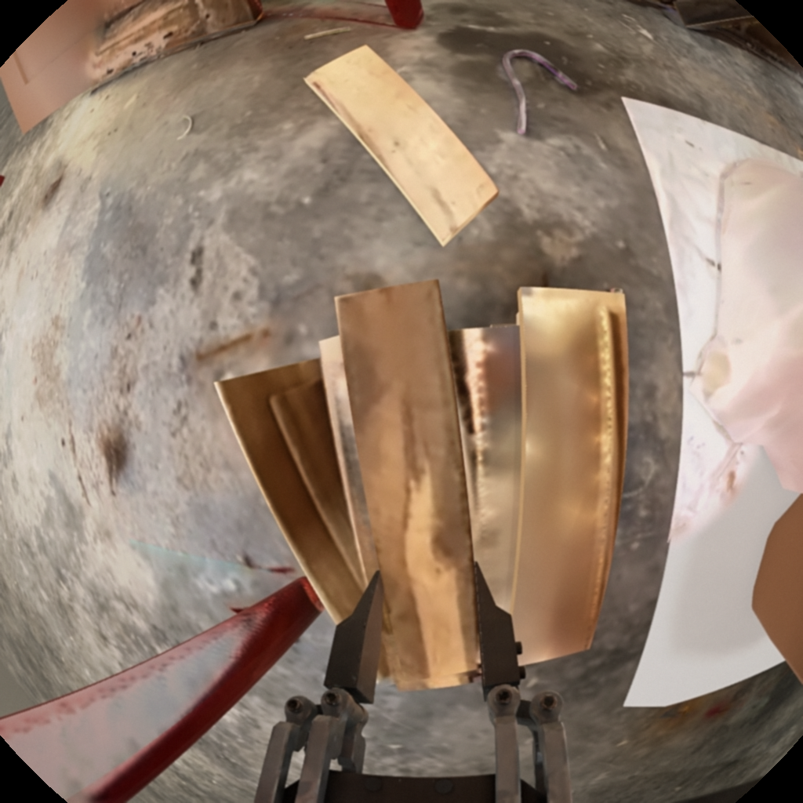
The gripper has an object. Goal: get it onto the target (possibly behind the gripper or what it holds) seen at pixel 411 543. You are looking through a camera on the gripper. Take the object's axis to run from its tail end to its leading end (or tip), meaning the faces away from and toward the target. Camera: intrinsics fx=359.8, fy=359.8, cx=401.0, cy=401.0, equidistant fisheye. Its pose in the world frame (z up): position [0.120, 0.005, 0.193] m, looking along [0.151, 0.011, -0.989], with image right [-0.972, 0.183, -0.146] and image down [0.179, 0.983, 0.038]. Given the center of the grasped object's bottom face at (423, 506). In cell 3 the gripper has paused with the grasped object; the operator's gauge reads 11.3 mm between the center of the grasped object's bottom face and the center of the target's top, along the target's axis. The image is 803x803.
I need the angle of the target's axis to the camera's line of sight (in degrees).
26°
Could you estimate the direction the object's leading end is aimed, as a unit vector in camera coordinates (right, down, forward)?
[0.16, -0.01, 0.99]
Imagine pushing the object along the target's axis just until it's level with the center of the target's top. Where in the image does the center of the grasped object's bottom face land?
(425, 498)
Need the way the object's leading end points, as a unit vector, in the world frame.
[0.00, 0.03, -1.00]
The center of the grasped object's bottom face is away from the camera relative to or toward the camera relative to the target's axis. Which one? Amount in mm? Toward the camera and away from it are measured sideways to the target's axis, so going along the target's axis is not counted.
toward, 23.9 mm
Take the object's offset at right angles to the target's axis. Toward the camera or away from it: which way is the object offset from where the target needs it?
Toward
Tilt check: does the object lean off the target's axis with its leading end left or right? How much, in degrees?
right, 1°
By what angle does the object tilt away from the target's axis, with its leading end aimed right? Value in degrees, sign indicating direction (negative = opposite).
+1
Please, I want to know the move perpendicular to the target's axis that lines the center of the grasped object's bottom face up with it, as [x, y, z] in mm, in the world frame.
[10.4, 21.6, 0.0]
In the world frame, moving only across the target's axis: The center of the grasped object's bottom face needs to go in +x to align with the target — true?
yes
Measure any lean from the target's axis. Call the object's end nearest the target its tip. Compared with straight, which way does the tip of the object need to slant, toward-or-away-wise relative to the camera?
Toward the camera
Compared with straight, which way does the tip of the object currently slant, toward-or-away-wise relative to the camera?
Away from the camera
